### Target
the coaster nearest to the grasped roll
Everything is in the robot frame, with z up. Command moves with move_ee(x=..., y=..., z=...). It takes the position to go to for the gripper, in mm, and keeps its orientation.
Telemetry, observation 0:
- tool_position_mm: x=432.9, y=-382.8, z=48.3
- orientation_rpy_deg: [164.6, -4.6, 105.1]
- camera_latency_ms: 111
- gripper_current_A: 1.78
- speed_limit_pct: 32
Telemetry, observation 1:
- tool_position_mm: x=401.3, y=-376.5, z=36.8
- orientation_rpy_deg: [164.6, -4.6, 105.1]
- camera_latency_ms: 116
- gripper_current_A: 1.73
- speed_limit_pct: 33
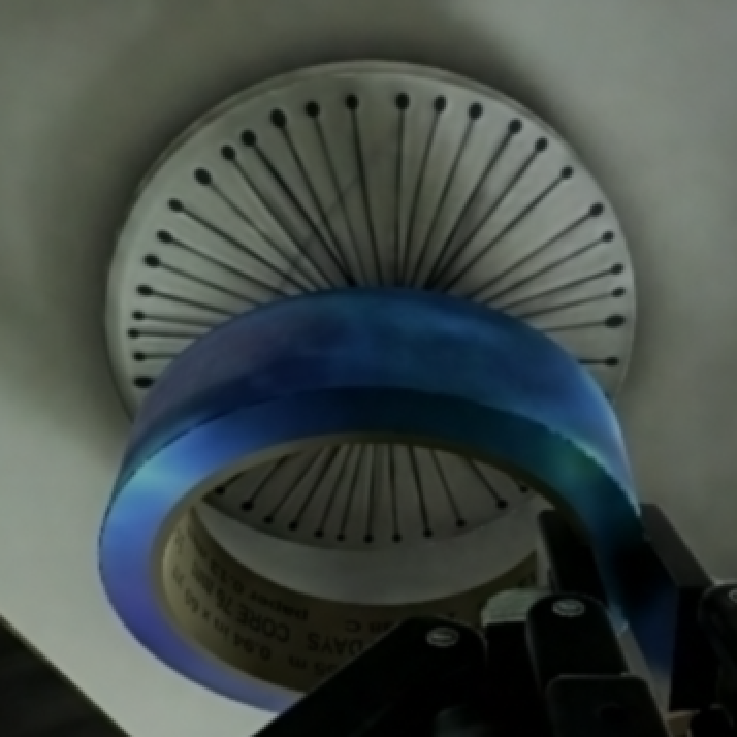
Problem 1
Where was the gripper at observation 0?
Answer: x=432.9, y=-382.8, z=48.3

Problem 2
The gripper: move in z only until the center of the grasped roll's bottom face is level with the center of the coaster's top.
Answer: move_ee(x=401.3, y=-376.5, z=23.0)

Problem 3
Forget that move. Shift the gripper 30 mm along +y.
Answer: move_ee(x=401.3, y=-346.5, z=36.8)
